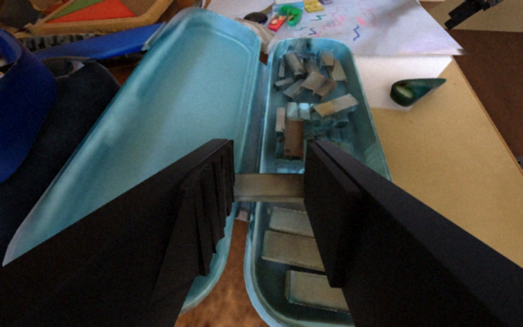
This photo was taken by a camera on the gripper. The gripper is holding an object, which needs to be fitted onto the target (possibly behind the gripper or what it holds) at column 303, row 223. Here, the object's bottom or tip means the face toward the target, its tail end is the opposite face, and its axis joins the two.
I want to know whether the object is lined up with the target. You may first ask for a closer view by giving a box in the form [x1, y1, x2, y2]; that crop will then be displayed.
[150, 80, 380, 310]
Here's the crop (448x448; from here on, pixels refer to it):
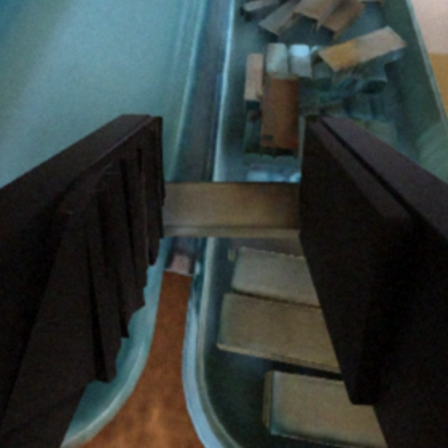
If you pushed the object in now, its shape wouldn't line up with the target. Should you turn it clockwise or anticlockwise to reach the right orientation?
Turn it clockwise.
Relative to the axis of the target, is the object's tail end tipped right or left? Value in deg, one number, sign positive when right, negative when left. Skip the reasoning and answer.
0
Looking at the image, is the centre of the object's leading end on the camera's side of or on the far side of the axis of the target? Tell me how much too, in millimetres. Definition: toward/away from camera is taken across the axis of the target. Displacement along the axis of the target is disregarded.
8.5 mm to the far side
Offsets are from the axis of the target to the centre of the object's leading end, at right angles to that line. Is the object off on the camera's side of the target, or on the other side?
the other side
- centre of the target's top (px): [299, 279]
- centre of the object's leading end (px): [231, 214]
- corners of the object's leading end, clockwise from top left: [168, 192], [295, 193], [299, 238], [163, 236]
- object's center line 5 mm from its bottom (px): [231, 206]
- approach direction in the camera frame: [0.03, 0.51, 0.86]
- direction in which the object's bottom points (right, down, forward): [0.03, 0.51, 0.86]
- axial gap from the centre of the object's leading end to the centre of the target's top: 7.3 mm
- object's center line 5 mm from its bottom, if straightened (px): [231, 206]
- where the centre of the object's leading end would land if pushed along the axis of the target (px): [231, 224]
